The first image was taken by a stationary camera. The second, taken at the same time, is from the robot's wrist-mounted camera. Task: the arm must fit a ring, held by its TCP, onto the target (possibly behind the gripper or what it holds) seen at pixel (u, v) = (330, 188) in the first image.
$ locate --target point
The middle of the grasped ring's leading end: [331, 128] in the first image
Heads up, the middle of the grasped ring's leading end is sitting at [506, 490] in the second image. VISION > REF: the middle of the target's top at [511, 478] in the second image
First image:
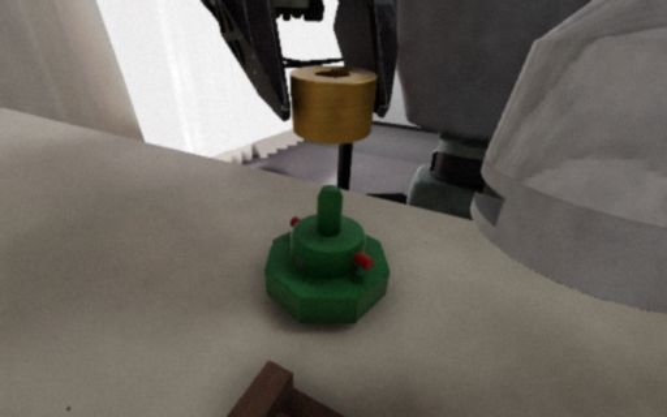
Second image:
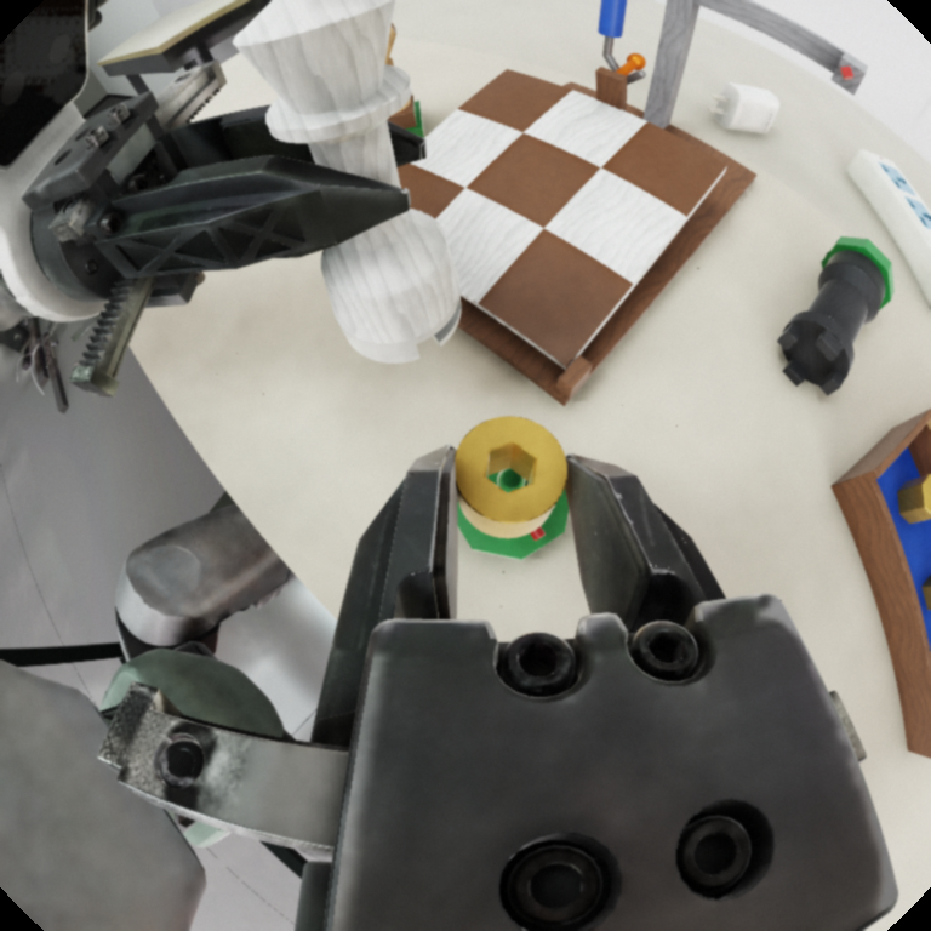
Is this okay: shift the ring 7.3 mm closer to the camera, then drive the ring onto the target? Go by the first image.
No. Tilt the ring's top 7° farther from the camera, pivoting on its lower end. Then make that move, and push it straight on.
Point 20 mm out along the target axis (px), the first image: [333, 128]
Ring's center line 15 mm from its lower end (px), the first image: [333, 80]
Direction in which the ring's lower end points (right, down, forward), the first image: [-0.03, 0.81, 0.58]
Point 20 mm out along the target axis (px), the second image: [512, 461]
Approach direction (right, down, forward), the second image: [0.09, 0.25, 0.97]
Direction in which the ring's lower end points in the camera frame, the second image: [0.03, 0.36, 0.93]
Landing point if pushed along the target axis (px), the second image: [506, 501]
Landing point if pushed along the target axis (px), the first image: [329, 179]
